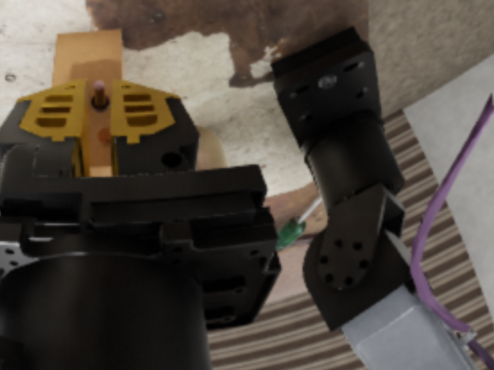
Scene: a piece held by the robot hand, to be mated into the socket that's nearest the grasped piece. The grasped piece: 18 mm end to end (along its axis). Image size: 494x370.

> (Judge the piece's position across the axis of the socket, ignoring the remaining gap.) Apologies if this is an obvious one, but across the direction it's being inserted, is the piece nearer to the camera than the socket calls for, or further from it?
further
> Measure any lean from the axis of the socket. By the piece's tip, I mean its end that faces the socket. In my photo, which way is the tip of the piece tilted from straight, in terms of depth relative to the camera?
Away from the camera
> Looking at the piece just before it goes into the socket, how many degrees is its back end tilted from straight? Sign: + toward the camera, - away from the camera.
+11°
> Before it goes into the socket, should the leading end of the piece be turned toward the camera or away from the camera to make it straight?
toward
